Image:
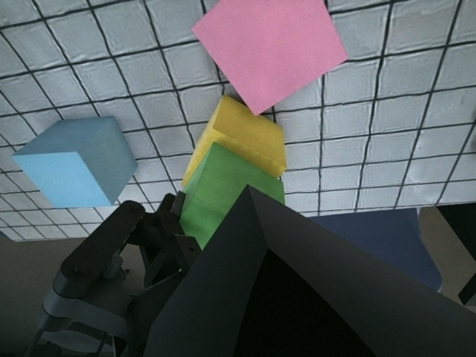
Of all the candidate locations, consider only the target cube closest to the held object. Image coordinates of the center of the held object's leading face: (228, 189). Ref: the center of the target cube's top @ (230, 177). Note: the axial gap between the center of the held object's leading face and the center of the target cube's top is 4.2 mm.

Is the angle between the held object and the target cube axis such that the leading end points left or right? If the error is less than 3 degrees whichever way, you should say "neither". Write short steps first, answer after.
Leading end at (228, 189)
30 mm back along its center line: (223, 211)
If it were straight, that would be at (223, 214)
The difference has a component of 0.4 px left
At about 1.24 px/mm, that's 0.4 / 1.24 = 0.3 mm
Its tail end leans asin(0.3 / 30) = 1° that way, so its leading end points right
Final answer: neither

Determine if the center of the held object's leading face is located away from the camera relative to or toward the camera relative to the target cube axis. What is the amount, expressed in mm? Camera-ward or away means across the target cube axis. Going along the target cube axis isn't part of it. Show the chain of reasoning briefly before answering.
Leading end at (228, 189), target cube at (230, 177)
Gap along the axis ≈ 4.2 mm
Pushed straight on, it lands at (228, 185)
Its miss has a component of 8.4 px away from the camera
Scale that way ≈ 0.83 px/mm
Offset = 8.4 / 0.83 = 10.1 mm
Final answer: away, 10.1 mm

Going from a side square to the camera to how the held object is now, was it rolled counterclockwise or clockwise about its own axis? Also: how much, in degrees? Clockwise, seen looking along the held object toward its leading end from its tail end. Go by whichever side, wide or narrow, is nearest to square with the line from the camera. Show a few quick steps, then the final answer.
Across its leading end, its midline runs from (194, 170) to (259, 206)
Square to the camera, that would run from (190, 181) to (265, 196)
So it's rolled about 22° clockwise
Final answer: clockwise, 22 degrees

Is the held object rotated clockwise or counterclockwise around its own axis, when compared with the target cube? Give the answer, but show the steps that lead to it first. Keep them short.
Across its leading end, its midline runs from (194, 170) to (259, 206)
Matched to the target cube, that would run from (193, 171) to (260, 205)
So it's rolled about 2° clockwise
Final answer: clockwise

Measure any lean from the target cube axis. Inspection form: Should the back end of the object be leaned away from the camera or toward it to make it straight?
The back end should be leaned 5° away from the camera.

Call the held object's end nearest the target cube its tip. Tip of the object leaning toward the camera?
No
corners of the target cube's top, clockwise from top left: (212, 128), (287, 168), (245, 214), (179, 185)
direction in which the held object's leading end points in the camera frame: [0.09, -0.58, 0.81]
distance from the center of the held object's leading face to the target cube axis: 10.2 mm
